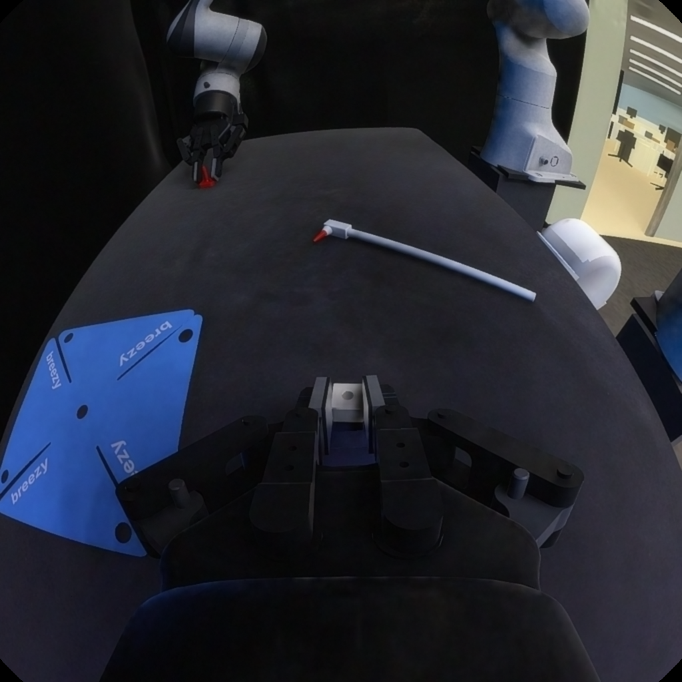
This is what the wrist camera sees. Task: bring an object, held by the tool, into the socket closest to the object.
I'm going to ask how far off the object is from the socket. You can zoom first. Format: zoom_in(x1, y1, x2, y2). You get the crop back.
zoom_in(300, 360, 400, 460)
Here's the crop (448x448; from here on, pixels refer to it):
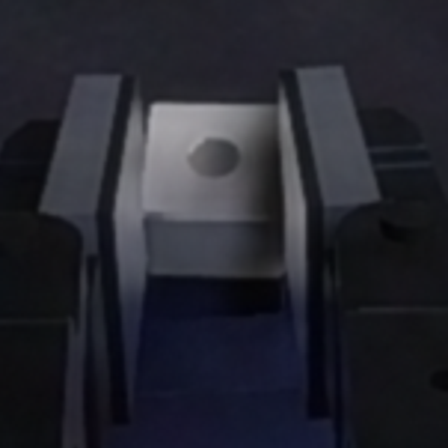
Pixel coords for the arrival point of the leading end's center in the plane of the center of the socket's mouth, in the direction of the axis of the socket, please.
(218, 230)
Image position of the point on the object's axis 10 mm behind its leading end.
(214, 168)
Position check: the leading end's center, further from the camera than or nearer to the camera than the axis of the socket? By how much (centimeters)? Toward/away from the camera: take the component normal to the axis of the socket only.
0.3 cm further
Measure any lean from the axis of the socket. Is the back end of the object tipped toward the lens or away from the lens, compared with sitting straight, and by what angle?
Away from the lens, 8°
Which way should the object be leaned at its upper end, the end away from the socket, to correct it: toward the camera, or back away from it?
Toward the camera
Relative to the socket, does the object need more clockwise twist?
No.
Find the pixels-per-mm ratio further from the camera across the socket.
7.5
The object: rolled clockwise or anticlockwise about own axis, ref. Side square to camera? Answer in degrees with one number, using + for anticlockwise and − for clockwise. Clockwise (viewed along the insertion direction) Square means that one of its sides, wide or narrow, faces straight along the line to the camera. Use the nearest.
-6
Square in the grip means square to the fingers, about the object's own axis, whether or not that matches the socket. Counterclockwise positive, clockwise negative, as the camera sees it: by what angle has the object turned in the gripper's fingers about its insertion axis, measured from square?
-4°
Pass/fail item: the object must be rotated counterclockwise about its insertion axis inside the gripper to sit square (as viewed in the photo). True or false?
True
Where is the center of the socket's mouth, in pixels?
(207, 250)
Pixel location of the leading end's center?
(218, 220)
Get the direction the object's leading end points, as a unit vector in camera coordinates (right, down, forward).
[0.06, 0.75, 0.66]
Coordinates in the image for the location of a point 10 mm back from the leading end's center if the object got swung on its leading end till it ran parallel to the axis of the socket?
(215, 178)
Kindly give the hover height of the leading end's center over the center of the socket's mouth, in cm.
0.2
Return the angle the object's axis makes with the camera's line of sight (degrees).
36
